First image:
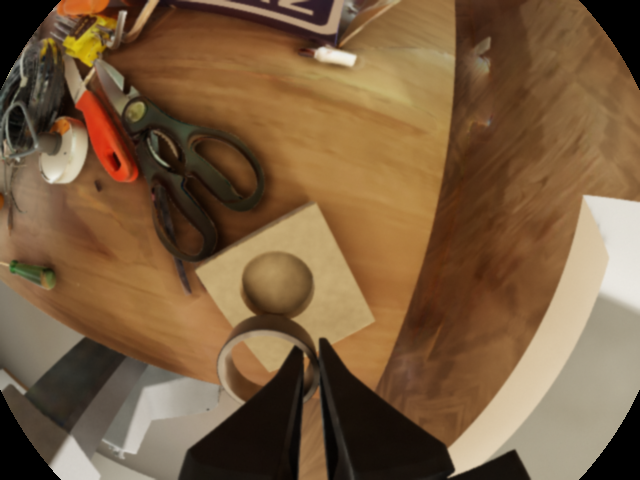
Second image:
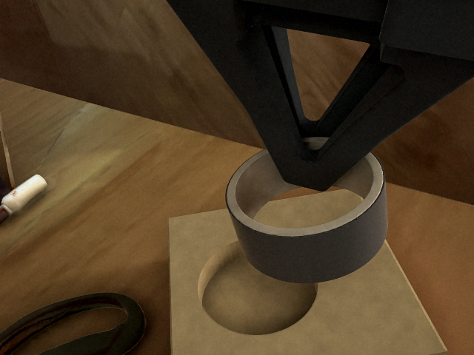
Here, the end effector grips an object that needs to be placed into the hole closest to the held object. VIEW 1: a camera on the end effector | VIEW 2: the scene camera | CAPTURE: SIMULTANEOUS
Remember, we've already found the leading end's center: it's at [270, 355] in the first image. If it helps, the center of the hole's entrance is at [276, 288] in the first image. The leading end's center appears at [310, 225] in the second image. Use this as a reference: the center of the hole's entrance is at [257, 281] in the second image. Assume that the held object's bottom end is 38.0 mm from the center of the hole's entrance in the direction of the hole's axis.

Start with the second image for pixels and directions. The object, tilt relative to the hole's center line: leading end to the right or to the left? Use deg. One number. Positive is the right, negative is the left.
8.4
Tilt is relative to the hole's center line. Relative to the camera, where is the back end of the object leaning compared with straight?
Away from the camera
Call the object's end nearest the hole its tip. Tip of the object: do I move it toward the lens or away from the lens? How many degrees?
Away from the lens, 2.0°
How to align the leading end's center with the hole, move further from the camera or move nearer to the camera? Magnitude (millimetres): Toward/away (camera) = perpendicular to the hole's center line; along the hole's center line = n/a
9.5 mm further
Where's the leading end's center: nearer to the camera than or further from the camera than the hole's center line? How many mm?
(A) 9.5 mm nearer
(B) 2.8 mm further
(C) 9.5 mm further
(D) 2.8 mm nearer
A
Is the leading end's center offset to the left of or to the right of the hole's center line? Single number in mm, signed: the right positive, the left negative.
18.9
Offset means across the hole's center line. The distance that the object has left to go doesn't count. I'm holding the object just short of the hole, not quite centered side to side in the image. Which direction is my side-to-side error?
Rightward.
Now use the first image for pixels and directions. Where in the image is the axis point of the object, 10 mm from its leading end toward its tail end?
[269, 366]
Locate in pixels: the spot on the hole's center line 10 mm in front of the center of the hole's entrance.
[276, 294]
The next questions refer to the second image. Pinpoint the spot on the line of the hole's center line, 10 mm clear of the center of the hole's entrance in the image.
[255, 263]
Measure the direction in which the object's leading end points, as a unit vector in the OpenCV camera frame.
[0.24, 0.78, 0.58]
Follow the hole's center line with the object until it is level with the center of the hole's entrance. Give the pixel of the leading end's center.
[309, 301]
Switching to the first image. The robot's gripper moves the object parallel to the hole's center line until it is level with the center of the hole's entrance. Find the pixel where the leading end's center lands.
[272, 318]
